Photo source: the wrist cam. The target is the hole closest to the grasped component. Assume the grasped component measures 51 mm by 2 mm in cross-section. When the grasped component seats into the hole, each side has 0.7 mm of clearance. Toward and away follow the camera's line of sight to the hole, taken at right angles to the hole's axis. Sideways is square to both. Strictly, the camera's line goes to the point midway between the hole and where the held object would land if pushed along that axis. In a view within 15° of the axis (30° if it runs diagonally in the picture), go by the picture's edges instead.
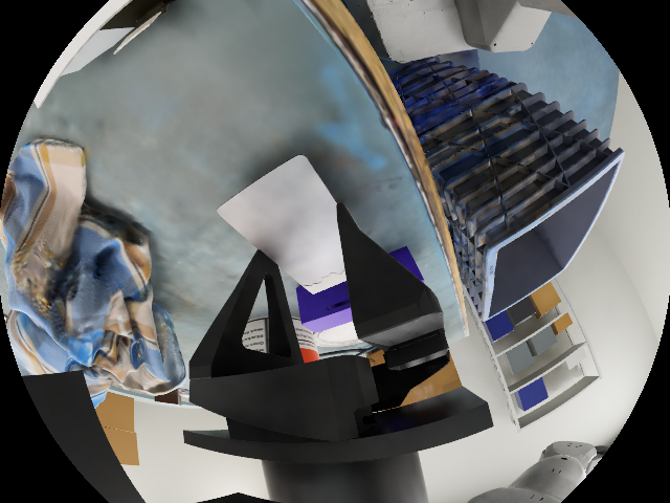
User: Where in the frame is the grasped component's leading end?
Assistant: (343, 280)
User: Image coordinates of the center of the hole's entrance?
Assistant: (355, 298)
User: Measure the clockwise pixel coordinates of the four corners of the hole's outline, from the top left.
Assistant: (325, 307), (384, 285), (386, 289), (326, 310)
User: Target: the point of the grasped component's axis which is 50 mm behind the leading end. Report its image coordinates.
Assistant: (305, 239)
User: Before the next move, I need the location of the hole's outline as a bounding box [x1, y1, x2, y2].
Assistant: [325, 285, 386, 310]
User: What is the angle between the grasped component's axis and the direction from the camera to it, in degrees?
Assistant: 37.6°
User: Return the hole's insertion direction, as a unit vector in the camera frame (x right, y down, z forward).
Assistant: [0.31, 0.55, 0.78]
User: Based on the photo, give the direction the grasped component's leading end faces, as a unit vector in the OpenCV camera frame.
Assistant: [0.44, 0.54, 0.71]
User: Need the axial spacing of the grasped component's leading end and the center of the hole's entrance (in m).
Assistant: 0.0344 m
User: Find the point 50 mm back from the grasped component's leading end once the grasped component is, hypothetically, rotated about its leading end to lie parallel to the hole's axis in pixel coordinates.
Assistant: (316, 238)
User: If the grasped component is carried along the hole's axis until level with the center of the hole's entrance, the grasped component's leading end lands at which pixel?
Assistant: (355, 299)
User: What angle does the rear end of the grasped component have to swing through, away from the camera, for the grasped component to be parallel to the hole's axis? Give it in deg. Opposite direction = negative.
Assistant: -5.4
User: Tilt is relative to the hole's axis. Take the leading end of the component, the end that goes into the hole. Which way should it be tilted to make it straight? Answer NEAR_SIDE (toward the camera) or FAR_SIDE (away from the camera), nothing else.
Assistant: FAR_SIDE
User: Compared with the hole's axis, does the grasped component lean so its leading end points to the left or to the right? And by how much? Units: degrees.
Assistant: Right, 6.6°
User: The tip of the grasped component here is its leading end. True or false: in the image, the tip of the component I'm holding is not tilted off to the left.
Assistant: True
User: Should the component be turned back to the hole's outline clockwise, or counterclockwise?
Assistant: counterclockwise
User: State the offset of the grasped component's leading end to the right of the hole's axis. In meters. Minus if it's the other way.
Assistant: -0.0006
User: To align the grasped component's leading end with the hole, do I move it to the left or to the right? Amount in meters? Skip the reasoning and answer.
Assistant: Right, 0.0006 m
